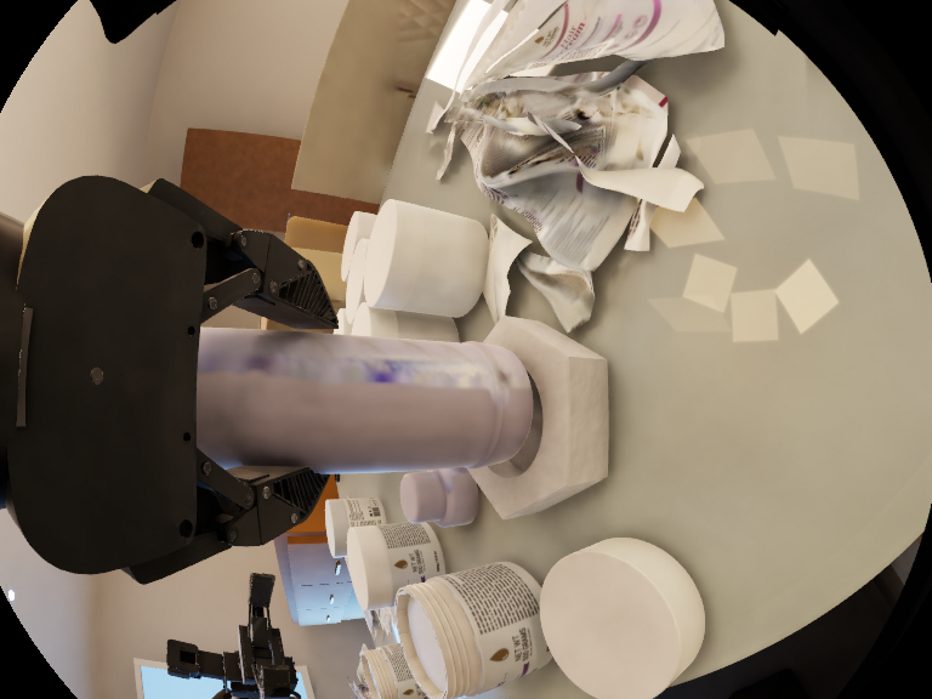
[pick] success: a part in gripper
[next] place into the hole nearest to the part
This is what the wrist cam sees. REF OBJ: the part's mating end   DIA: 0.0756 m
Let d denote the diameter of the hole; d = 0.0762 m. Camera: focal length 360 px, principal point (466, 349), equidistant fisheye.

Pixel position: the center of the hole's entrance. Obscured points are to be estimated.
(503, 419)

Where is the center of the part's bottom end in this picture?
(499, 404)

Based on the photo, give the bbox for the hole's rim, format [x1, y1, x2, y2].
[472, 359, 543, 478]

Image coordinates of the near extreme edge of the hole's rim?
(543, 418)

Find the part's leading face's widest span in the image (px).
107 px

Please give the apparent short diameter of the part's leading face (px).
62 px

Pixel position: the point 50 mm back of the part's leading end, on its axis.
(426, 405)

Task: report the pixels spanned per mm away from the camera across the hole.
0.9

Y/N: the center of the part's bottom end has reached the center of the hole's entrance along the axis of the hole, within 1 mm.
no

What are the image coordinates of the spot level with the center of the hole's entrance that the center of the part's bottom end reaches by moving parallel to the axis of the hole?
(504, 404)

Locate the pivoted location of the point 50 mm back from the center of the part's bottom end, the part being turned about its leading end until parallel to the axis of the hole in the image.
(426, 404)

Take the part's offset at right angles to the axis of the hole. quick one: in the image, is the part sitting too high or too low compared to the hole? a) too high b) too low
a

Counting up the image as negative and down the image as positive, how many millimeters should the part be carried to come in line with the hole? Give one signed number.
+9.3 mm

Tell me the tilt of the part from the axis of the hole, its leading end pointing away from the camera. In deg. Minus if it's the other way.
0

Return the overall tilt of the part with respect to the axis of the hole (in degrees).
0°
